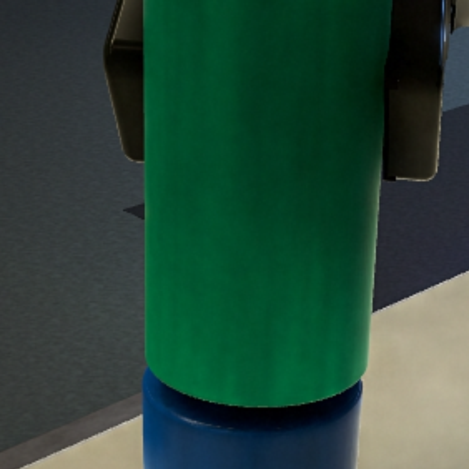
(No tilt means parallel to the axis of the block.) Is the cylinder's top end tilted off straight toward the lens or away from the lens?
Away from the lens, 3 degrees.
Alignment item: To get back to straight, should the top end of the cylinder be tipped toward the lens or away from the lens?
The top end should be tipped 3° toward the lens.
